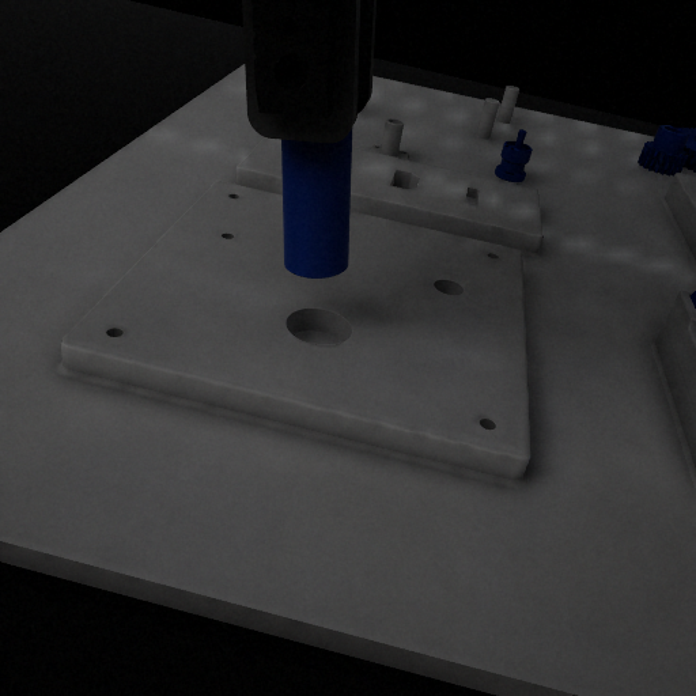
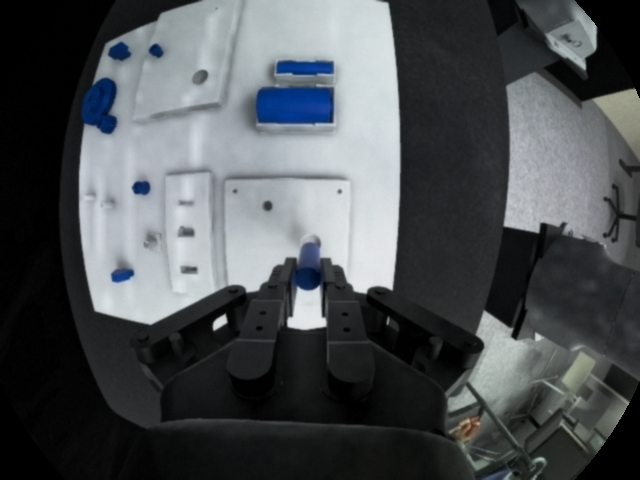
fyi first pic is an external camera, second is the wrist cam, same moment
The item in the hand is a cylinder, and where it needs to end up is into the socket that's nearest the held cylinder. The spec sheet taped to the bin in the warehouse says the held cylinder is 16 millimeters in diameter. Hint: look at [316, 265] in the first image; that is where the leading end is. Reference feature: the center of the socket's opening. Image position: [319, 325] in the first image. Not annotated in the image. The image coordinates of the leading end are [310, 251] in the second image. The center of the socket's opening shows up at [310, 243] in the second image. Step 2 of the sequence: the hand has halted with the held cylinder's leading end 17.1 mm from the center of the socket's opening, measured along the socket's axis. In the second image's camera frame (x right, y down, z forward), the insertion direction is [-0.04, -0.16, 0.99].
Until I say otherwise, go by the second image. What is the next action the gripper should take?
Swing the cylinder's tail end 8 degrees toward the top of the picture, pivoting on its leading end. Move the cylinder 3.3 mm toward the top of the picture. Then guide it straight in.
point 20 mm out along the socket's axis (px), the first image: [330, 258]
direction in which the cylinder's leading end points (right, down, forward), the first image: [-0.03, 0.85, 0.53]
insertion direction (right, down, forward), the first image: [-0.16, 0.81, 0.56]
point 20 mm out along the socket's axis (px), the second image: [310, 248]
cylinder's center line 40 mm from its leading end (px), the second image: [308, 273]
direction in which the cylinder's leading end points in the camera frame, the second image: [-0.01, -0.30, 0.95]
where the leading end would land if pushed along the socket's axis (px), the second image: [310, 247]
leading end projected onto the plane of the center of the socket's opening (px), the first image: [307, 322]
